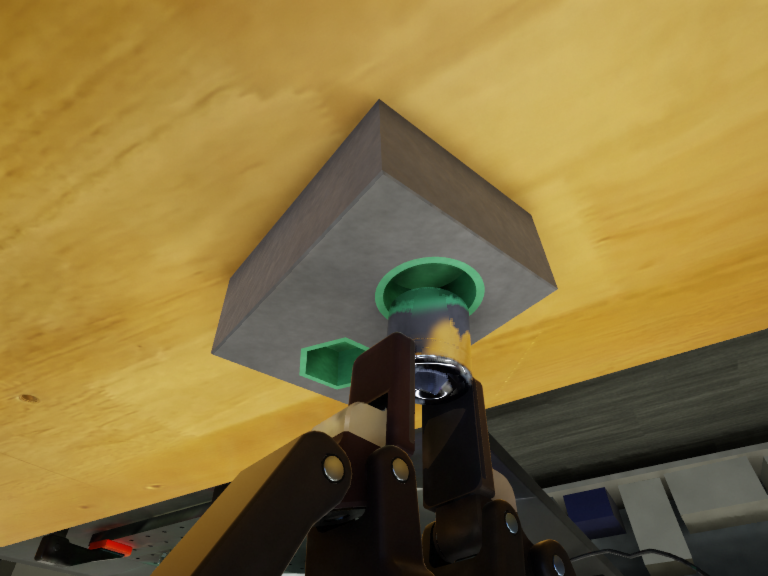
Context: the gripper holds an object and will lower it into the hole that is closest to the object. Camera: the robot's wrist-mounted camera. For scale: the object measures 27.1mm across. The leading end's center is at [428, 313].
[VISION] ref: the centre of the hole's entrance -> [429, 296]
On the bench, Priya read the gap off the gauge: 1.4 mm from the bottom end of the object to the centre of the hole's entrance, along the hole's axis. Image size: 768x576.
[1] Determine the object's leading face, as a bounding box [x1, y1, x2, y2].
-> [389, 286, 468, 337]
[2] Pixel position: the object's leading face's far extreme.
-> [431, 337]
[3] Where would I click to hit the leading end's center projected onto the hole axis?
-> [429, 299]
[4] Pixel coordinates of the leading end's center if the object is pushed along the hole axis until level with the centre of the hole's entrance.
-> [428, 310]
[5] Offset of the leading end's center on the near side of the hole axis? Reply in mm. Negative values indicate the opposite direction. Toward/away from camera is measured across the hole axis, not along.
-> -7.2
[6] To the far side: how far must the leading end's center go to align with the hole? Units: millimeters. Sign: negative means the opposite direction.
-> -7.2
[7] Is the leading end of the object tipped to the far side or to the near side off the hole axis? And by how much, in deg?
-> 1° to the far side
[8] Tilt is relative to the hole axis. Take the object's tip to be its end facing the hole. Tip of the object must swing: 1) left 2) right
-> 1
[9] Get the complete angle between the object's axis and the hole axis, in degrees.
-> 6
